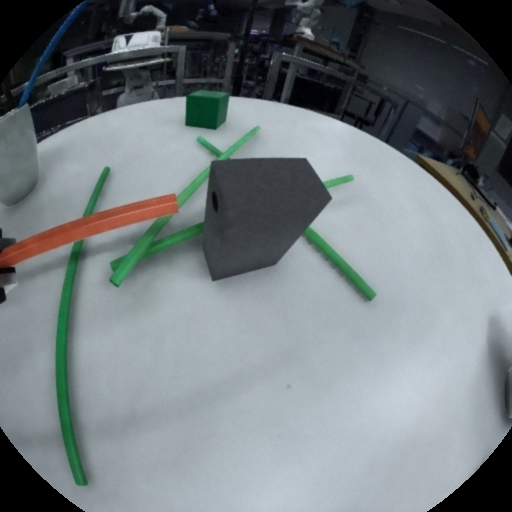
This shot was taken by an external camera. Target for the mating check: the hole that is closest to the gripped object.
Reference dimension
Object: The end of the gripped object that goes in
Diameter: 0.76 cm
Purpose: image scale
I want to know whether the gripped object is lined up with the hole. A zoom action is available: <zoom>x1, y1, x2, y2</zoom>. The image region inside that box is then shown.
<zoom>90, 100, 250, 260</zoom>
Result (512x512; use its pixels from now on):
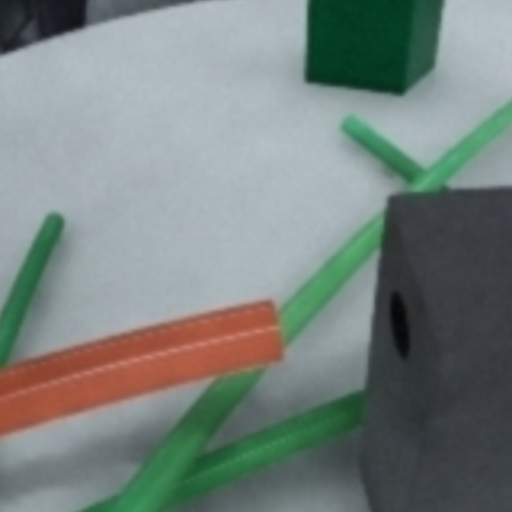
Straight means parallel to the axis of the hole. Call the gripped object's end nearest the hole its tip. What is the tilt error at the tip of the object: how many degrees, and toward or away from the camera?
5° away from the camera
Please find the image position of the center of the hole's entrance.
(399, 325)
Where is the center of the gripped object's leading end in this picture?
(276, 330)
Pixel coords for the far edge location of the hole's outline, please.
(391, 325)
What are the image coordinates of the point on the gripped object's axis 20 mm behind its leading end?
(110, 371)
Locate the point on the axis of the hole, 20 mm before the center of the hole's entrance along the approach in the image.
(230, 354)
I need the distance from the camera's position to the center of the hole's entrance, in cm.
8.1 cm
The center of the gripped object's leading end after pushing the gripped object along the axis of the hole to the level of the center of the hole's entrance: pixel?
(392, 311)
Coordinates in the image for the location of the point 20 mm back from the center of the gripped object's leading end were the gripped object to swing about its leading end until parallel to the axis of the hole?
(111, 364)
